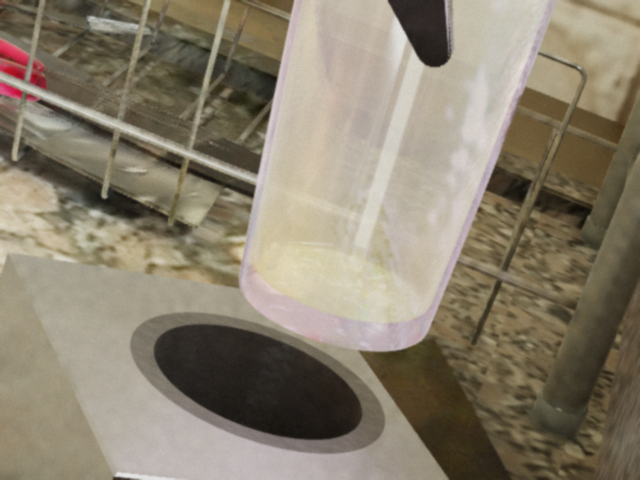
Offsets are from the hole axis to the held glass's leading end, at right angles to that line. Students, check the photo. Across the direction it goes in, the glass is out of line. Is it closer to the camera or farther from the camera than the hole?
Farther
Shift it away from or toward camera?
Toward
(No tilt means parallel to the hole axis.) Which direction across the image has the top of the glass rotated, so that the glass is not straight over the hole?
Left
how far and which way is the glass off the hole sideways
12.2 mm right
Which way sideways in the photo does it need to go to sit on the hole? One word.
left
